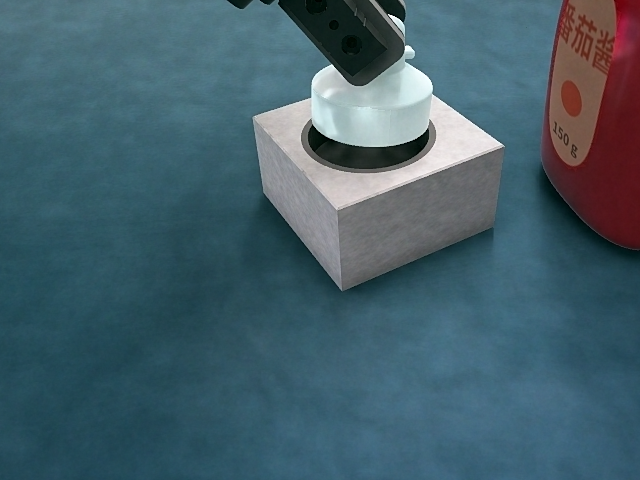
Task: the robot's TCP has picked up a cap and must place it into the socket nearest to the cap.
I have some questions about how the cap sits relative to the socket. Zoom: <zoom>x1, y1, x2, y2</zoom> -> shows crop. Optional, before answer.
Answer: <zoom>210, 0, 470, 260</zoom>
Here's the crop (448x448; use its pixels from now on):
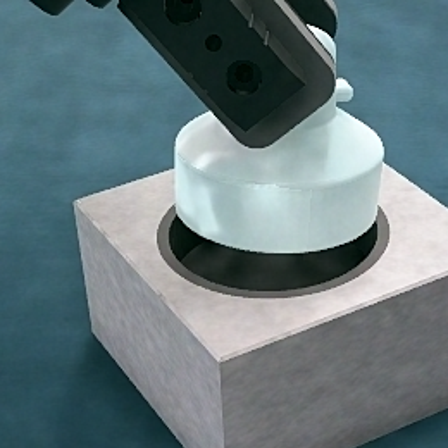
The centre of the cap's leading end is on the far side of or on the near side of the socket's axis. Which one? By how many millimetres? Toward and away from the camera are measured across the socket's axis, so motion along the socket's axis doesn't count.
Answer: Far side, 2.2 mm
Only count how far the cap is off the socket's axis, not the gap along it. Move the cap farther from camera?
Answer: No
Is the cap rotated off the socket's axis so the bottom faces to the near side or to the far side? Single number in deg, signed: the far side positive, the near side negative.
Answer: -5.7
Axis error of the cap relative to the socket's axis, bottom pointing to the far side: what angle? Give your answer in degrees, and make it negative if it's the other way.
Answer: -5.7
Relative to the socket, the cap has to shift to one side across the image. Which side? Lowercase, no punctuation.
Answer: left
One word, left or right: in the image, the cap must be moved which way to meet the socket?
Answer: left
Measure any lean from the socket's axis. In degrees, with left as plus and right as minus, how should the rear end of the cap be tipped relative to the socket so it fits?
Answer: +3.8°
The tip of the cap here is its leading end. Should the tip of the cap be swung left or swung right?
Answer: It should be swung right.
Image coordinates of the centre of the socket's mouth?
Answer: (272, 230)
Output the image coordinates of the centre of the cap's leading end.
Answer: (275, 207)
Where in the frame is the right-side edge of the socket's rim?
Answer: (377, 227)
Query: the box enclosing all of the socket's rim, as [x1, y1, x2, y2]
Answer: [168, 177, 377, 291]
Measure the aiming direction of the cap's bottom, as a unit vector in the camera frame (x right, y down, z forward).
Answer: [-0.01, 0.81, 0.58]
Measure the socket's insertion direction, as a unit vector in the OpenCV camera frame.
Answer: [0.06, 0.75, 0.66]
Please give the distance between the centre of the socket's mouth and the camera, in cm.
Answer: 25.0 cm
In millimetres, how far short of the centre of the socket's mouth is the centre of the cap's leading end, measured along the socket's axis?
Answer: 4.3 mm
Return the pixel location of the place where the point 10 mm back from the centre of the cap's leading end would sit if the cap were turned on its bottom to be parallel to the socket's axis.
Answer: (274, 164)
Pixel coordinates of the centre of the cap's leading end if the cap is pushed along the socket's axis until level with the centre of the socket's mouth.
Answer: (275, 224)
